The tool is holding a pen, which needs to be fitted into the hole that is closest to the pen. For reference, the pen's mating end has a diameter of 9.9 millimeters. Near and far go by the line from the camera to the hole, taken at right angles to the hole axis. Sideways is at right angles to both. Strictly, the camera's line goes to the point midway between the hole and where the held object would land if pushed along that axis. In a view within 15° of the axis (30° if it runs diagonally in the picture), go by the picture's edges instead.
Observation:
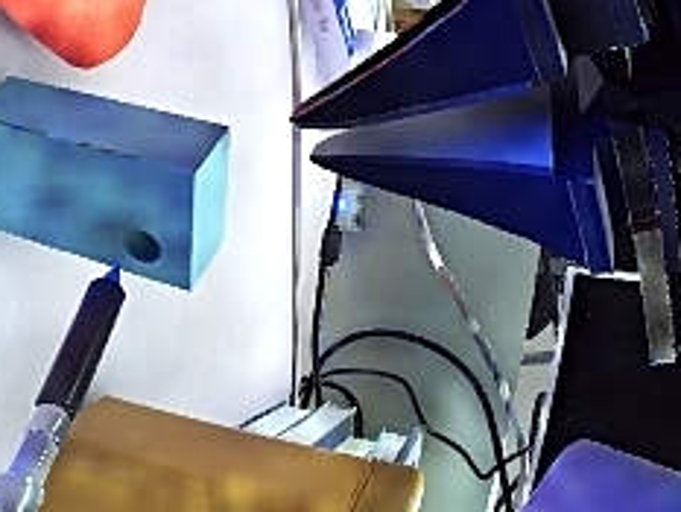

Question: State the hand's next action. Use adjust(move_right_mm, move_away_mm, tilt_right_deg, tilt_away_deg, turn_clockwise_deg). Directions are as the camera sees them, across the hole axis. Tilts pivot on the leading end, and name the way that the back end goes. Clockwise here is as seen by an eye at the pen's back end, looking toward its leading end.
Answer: adjust(1.9, -4.9, -11, 6, 0)
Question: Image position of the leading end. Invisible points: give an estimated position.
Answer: (117, 265)
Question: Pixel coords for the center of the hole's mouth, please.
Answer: (141, 246)
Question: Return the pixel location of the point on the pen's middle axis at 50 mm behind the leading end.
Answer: (56, 408)
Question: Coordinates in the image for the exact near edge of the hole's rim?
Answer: (150, 234)
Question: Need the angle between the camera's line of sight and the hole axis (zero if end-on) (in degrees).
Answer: 46.1°
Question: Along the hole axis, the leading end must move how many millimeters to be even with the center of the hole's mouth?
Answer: 6.1 mm
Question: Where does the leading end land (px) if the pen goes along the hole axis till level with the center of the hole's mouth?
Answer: (128, 252)
